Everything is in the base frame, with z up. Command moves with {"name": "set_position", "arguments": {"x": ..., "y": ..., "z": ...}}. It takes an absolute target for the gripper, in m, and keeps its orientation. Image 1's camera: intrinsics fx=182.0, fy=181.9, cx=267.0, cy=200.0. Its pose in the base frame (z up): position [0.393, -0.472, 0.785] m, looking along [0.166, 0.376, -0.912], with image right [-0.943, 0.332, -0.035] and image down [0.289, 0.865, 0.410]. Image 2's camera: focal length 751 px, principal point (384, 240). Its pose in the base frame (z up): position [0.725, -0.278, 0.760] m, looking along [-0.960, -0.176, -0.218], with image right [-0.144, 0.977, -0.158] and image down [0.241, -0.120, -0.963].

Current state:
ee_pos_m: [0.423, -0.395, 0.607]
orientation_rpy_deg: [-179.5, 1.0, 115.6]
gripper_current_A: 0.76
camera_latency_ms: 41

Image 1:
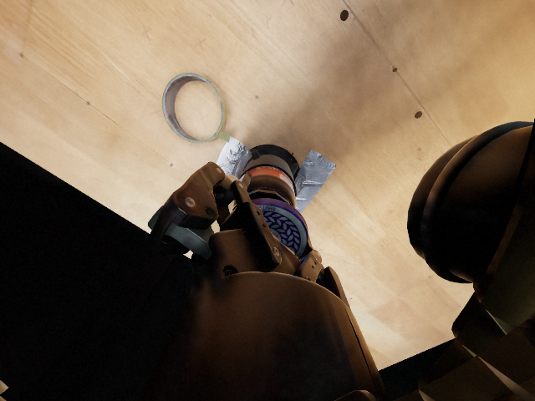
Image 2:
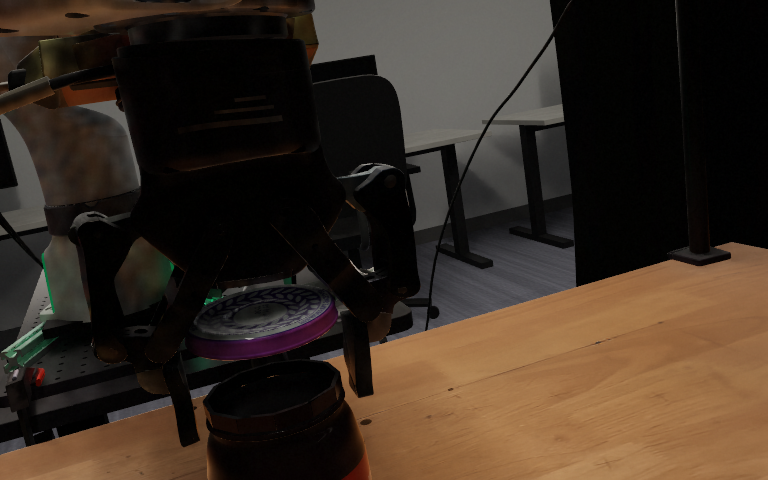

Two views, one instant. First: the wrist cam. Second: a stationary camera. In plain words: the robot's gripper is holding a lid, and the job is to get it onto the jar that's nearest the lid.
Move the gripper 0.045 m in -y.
{"name": "set_position", "arguments": {"x": 0.423, "y": -0.440, "z": 0.607}}
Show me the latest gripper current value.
0.76 A
